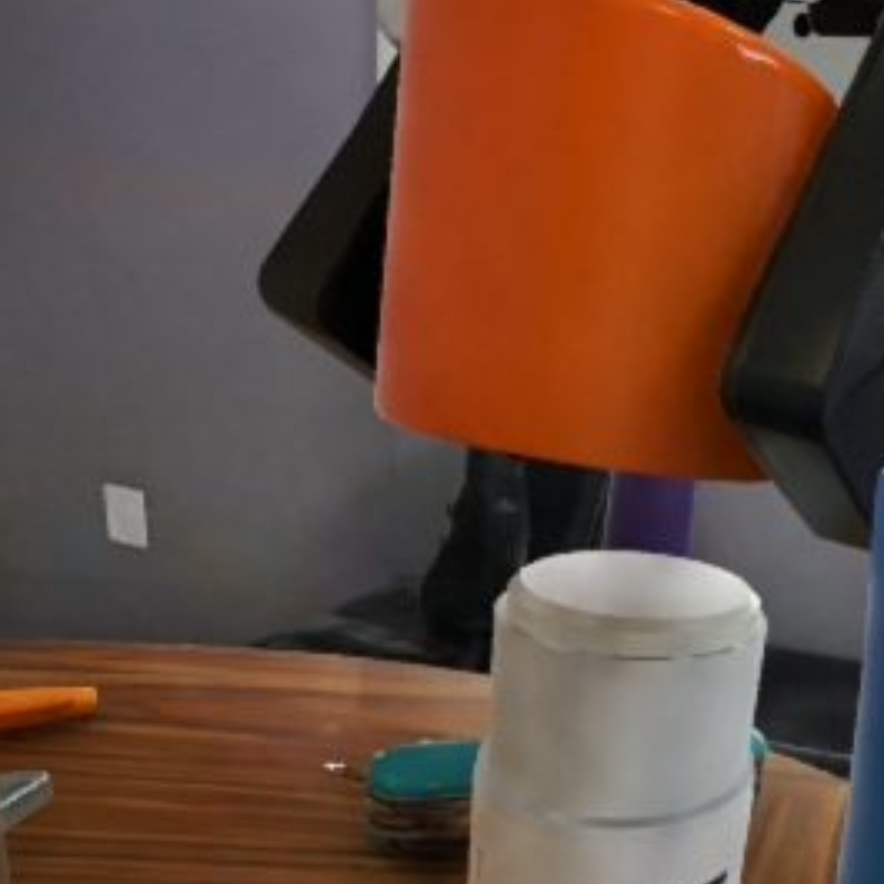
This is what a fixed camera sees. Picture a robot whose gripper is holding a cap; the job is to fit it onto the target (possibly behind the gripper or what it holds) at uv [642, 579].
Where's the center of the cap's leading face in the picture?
(597, 443)
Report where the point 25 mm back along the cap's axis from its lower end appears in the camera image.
(639, 68)
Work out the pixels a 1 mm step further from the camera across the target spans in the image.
3.2
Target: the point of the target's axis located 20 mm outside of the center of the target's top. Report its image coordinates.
(662, 364)
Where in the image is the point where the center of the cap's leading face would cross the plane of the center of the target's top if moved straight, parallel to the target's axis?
(583, 630)
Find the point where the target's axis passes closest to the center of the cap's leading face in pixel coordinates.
(657, 426)
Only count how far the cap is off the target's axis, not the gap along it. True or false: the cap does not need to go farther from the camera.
False
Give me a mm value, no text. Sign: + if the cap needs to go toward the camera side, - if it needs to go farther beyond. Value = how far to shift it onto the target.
-14
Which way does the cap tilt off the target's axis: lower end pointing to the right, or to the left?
Left
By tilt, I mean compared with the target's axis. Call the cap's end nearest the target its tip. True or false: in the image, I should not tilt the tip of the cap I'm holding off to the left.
True
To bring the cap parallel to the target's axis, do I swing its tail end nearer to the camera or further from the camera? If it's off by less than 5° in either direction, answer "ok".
ok
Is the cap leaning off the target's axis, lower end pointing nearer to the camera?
Yes
